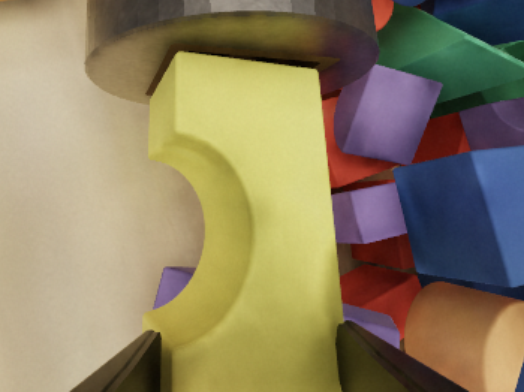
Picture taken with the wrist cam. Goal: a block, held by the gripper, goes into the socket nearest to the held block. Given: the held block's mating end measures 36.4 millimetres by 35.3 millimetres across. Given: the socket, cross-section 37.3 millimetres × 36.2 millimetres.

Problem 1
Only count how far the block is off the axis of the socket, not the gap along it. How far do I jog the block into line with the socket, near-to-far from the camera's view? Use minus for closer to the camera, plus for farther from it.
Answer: +6 mm
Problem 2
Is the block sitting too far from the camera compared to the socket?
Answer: No
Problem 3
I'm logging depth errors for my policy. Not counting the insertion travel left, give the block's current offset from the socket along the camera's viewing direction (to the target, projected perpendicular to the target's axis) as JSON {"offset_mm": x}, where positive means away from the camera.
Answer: {"offset_mm": -6}
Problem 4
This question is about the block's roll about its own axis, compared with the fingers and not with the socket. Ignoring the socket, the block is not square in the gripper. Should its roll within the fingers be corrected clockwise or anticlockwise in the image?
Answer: Anticlockwise
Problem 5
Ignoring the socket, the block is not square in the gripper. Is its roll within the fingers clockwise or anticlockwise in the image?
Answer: Clockwise
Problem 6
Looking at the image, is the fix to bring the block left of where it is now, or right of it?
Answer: The fix is to bring it right.
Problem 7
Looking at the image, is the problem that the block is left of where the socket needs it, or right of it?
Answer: It's left of it.
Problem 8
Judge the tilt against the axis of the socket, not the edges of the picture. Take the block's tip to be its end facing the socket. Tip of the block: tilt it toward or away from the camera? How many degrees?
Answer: Toward, 4°
